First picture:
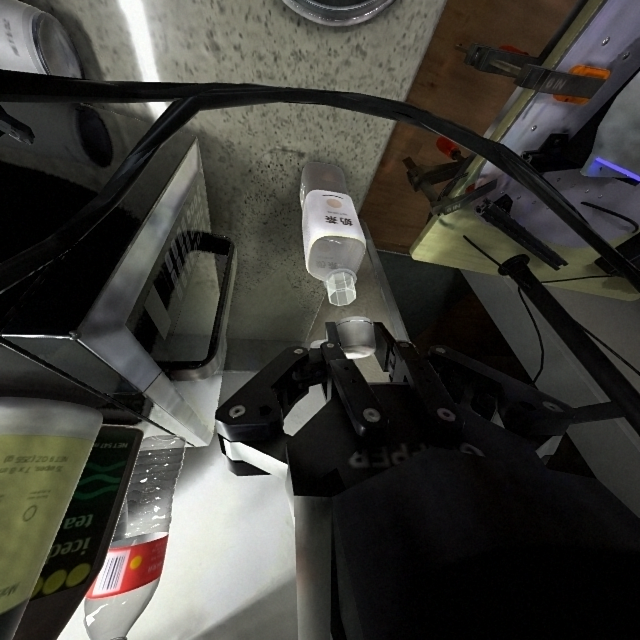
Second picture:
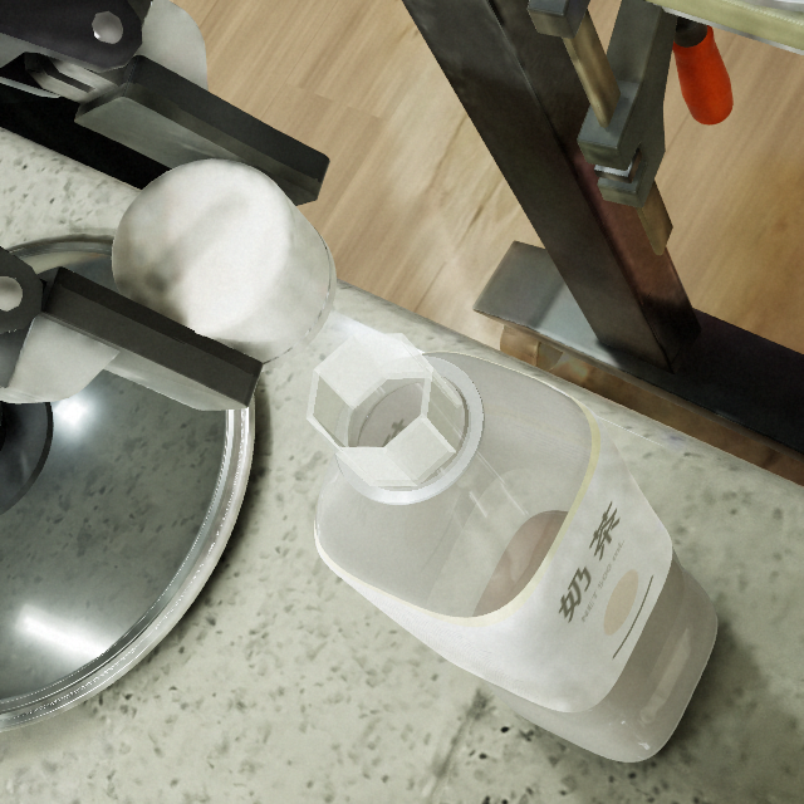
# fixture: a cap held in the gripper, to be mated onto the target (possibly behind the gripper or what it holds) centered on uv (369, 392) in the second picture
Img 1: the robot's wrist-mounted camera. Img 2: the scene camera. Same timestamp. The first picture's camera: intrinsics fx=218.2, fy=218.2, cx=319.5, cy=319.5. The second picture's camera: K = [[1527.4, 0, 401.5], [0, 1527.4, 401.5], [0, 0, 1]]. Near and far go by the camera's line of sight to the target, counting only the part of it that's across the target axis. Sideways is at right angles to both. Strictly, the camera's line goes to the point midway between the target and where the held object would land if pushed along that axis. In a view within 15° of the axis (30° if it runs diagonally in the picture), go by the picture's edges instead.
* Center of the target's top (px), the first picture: [342, 297]
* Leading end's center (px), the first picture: [353, 325]
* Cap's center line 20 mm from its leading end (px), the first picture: [355, 349]
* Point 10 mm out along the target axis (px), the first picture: [344, 306]
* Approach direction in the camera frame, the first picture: [-0.09, -0.83, 0.55]
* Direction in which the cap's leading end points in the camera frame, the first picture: [-0.01, -0.90, 0.44]
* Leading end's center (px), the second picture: [249, 291]
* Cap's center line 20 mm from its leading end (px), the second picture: [208, 248]
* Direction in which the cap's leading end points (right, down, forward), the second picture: [0.23, 0.28, 0.93]
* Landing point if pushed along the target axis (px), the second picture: [328, 375]
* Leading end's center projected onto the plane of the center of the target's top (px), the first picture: [345, 290]

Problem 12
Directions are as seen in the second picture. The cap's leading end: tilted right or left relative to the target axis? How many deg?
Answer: 0 degrees

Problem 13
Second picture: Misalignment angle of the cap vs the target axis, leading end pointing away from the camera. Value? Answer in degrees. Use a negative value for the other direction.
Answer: 9

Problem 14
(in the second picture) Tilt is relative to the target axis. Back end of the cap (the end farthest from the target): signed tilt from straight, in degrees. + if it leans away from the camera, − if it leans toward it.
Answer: -9°

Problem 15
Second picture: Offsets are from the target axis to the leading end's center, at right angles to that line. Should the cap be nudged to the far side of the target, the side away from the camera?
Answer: No

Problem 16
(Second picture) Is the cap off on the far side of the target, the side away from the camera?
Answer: Yes

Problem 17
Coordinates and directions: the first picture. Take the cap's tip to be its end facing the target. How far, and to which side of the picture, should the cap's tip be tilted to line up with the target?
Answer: 6° to the left

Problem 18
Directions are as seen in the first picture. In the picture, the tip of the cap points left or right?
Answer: right
